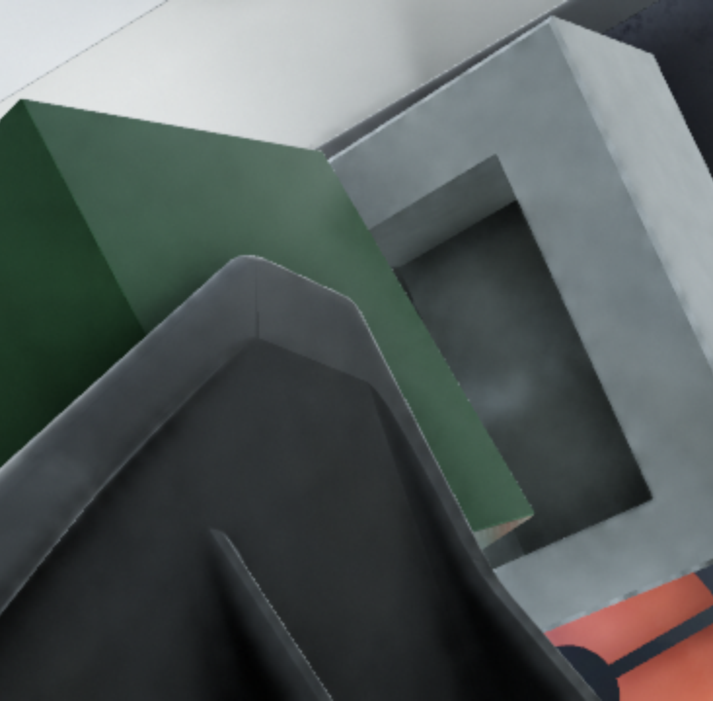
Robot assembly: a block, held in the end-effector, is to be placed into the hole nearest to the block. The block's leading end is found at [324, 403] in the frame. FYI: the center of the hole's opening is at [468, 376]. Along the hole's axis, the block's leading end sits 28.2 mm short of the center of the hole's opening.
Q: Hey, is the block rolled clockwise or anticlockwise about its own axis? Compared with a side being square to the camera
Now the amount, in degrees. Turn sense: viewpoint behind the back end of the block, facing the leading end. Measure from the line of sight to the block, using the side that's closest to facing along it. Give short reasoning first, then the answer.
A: Across its leading end, its midline runs from [230, 232] to [427, 587]
Square to the camera, that would run from [304, 195] to [345, 613]
So it's rolled about 28° anticlockwise
Final answer: 28° anticlockwise
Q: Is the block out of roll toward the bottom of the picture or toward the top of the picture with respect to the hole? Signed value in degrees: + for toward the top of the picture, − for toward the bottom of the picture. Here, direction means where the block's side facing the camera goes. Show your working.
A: Across its leading end, its midline runs from [230, 232] to [427, 587]
Matched to the hole, that would run from [251, 216] to [403, 600]
So it's rolled about 9° toward the top of the picture
Final answer: +9
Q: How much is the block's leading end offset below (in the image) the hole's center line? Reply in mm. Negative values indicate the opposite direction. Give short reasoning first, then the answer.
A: Leading end at [324, 403], hole at [468, 376]
Gap along the axis ≈ 28.2 mm
Pushed straight in, it lands at [465, 380]
Its miss has a component of 3.3 px toward the bottom of the picture
Scale that way ≈ 9.13 px/mm
Offset = 3.3 / 9.13 = 0.4 mm
Final answer: +0.4
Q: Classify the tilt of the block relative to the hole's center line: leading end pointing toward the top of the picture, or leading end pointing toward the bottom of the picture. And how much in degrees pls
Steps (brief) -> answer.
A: Leading end at [324, 403]
30 mm back along its center line: [92, 426]
If it were straight, that would be at [100, 439]
The difference has a component of 14.4 px toward the top of the picture
At about 13.67 px/mm, that's 14.4 / 13.67 = 1.1 mm
Its back end leans asin(1.1 / 30) = 2° that way, so its leading end points toward the bottom of the picture
Final answer: 2° down
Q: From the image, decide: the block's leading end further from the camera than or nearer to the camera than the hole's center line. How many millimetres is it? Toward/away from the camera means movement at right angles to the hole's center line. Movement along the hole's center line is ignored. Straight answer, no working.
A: 0.5 mm further
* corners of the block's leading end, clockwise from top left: [145, 309], [322, 149], [536, 513], [327, 654]
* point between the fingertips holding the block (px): [161, 387]
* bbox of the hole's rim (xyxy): [304, 153, 653, 591]
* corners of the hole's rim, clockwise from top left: [304, 268], [496, 153], [653, 499], [442, 591]
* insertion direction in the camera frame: [0.47, -0.06, 0.88]
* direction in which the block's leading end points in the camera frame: [0.49, -0.02, 0.87]
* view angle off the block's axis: 35°
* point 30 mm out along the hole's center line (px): [318, 400]
